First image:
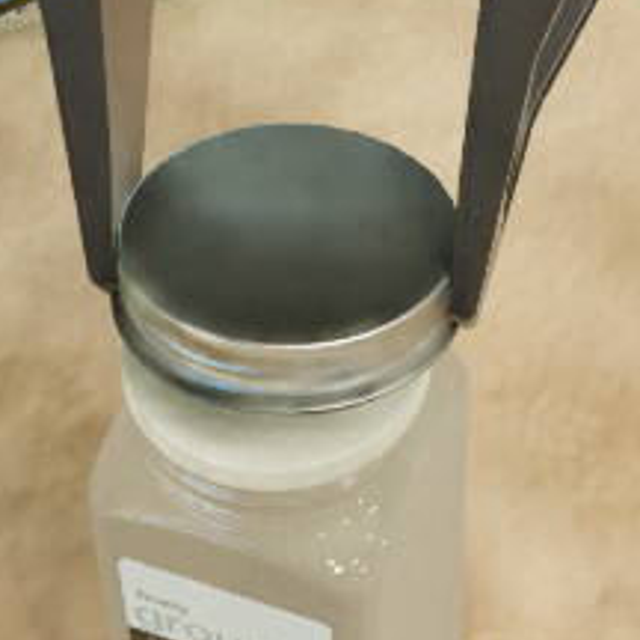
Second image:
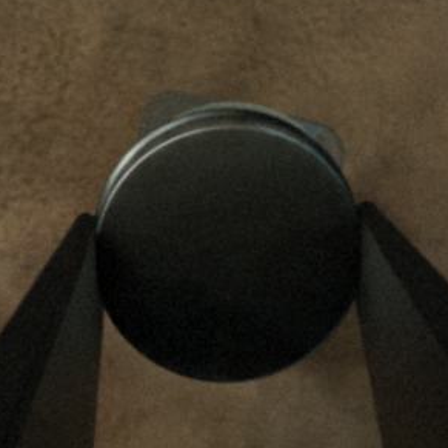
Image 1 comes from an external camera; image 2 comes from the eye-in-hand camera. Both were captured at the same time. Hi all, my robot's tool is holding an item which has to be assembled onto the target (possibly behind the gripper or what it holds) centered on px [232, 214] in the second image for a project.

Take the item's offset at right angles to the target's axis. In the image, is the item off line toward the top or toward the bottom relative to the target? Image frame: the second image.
Toward the bottom
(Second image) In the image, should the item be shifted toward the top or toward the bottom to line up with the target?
Toward the top
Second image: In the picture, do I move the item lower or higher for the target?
Move it higher in the picture.
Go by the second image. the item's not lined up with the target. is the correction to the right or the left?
to the right
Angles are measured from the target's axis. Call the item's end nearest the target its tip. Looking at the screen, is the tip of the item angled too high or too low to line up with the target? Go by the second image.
Too high
